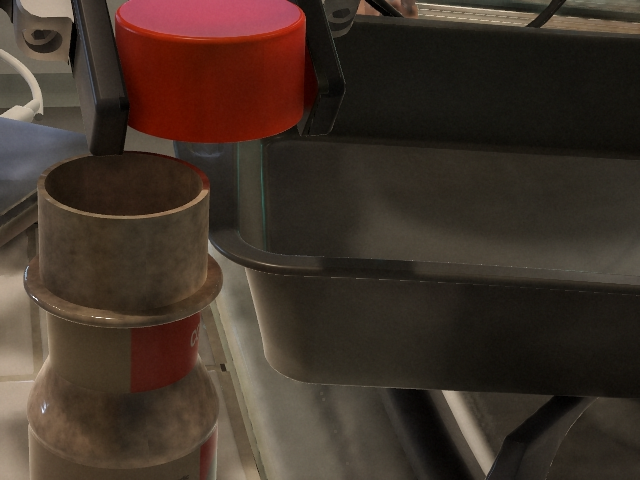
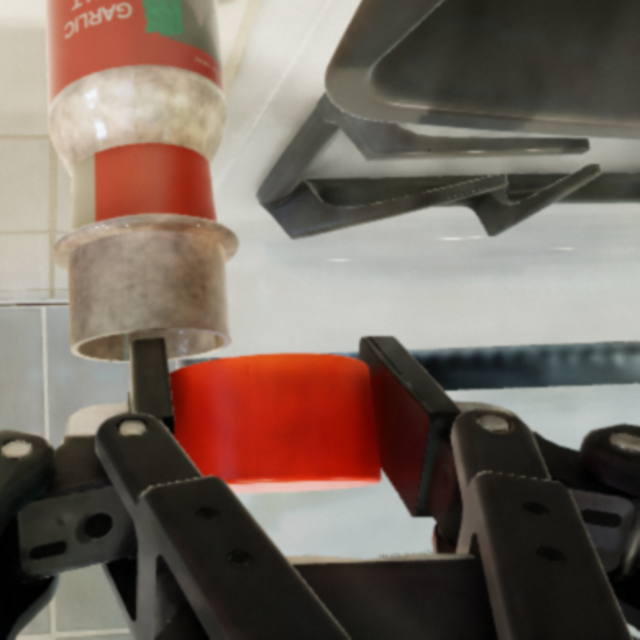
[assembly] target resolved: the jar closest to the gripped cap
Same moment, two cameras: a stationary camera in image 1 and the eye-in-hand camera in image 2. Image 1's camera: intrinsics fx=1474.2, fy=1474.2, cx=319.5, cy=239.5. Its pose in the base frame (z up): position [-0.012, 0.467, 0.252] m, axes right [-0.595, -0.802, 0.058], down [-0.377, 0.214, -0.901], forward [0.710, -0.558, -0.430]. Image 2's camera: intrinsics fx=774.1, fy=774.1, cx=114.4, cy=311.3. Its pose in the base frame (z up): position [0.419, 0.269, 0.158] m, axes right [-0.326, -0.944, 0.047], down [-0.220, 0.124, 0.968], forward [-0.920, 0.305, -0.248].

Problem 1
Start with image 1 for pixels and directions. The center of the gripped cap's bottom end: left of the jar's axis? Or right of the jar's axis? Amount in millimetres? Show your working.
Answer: Leading end at (210, 111), jar at (124, 182)
Gap along the axis ≈ 10.1 mm
Pushed straight on, it lands at (209, 152)
Its miss has a component of 84.8 px right
Scale that way ≈ 4.44 px/mm
Offset = 84.8 / 4.44 = 19.1 mm
=> Right, 19.1 mm
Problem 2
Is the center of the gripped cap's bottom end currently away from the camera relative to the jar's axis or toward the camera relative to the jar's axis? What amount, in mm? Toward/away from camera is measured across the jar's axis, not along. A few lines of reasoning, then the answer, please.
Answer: Image 1: leading end at (210, 111), jar at (124, 182)
Image 2: leading end at (263, 374), jar at (151, 346)
Let g be the gap along the axis, d the offset away from image 1's camera, and s the offset to the right in image 1
s ≈ 19.1 mm
In image 1 it looks 16.6 mm out along the axis: 0.92 g + 0.4 d - 0.01 s = 16.6
In image 2 it looks 7.3 mm out along the axis: 0.98 g - 0.19 d + 0.06 s = 7.3
Solving: g = 10.0 mm, d = 19.0 mm
=> Away, 19.0 mm
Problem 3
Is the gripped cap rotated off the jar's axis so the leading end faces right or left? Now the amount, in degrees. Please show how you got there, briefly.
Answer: Leading end at (210, 111)
20 mm back along its center line: (210, 26)
If it were straight, that would be at (213, 27)
The difference has a component of 2.3 px left
At about 4.47 px/mm, that's 2.3 / 4.47 = 0.5 mm
Its tail end leans asin(0.5 / 20) = 1° that way, so its leading end points right
=> Right, 1 degree
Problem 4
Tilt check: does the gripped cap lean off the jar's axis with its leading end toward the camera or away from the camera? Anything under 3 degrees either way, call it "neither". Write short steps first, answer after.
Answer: If it were straight, the gripped cap would be seen about 69° from end-on
It's seen about 71° from end-on
Its tail end leans 71 - 69 = 2° away from the camera, so its leading end points toward the camera
=> neither
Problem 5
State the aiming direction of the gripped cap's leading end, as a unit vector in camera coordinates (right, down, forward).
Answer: [-0.03, 0.91, 0.41]
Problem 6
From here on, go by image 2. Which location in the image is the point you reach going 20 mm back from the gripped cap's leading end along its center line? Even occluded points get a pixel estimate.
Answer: (271, 470)
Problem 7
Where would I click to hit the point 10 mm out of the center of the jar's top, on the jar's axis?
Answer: (153, 389)
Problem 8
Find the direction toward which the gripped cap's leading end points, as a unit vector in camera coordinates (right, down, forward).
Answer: [-0.03, -0.96, 0.27]
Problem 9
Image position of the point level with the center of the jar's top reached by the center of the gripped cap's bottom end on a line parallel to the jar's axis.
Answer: (259, 328)
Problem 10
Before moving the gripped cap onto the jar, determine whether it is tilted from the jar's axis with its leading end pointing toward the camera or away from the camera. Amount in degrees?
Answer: Away, 2 degrees
